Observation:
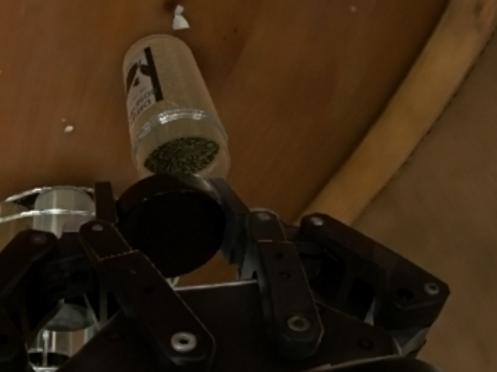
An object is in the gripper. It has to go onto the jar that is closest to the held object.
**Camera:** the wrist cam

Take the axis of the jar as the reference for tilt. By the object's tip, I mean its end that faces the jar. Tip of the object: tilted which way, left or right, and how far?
6° to the left
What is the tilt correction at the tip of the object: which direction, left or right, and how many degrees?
Right, 6°
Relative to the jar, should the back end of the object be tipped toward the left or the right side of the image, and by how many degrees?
Toward the left side, 6 degrees
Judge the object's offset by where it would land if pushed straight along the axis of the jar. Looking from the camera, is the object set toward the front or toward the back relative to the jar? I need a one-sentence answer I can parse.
It is set toward the back.
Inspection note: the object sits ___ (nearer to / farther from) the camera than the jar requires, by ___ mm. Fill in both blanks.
Farther from, 6 mm
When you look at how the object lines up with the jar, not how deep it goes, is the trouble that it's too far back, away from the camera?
Yes
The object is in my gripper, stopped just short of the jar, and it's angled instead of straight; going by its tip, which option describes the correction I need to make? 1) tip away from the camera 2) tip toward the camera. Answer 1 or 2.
2
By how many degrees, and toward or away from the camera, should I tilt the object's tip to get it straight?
12 degrees, toward the camera.
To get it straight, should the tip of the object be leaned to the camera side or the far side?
Lean it 12° to the camera side.
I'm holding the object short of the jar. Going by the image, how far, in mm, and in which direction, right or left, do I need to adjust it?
12 mm, right
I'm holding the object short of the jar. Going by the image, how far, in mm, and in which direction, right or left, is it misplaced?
12 mm, left
